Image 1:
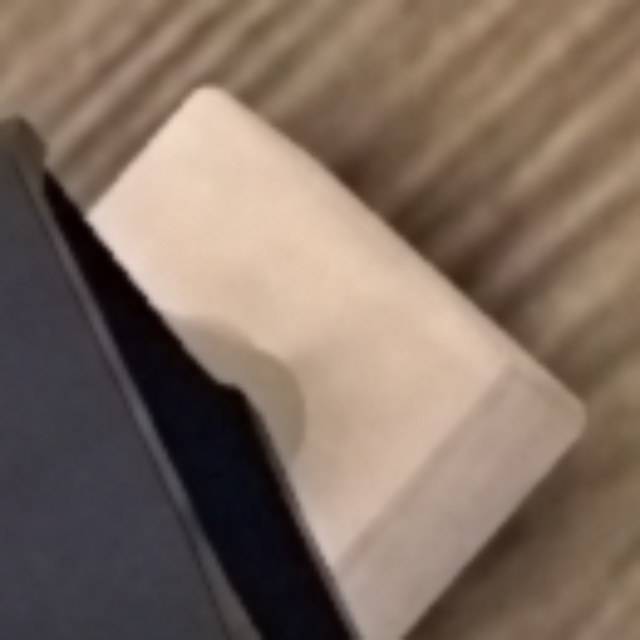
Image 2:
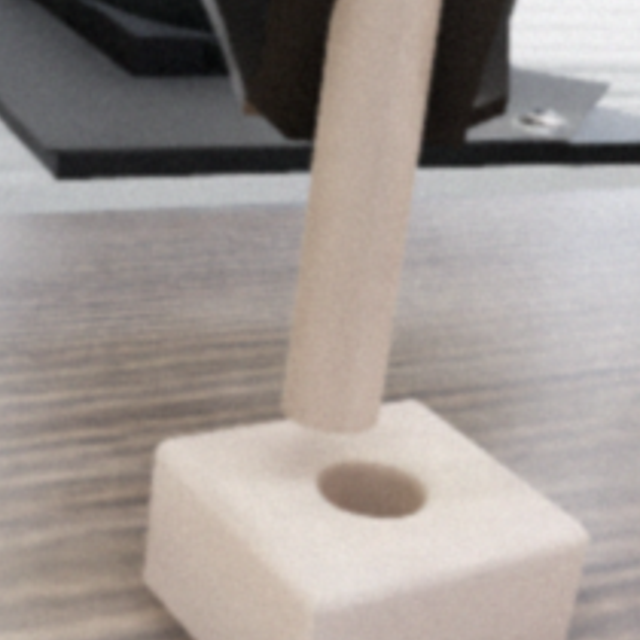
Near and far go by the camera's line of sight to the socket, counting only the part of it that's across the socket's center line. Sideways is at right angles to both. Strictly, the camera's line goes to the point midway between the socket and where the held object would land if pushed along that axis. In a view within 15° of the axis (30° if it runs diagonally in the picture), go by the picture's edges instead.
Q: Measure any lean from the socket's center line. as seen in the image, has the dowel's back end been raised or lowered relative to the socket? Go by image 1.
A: it's been lowered.
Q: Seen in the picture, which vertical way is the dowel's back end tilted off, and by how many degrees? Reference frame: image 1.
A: Down, 4°
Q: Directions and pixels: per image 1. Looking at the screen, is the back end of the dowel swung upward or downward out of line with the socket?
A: downward
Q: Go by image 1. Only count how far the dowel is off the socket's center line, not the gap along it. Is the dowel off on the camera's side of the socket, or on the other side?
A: the camera's side
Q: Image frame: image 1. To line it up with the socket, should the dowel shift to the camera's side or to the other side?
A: the other side
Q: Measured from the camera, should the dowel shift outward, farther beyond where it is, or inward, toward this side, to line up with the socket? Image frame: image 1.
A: Outward
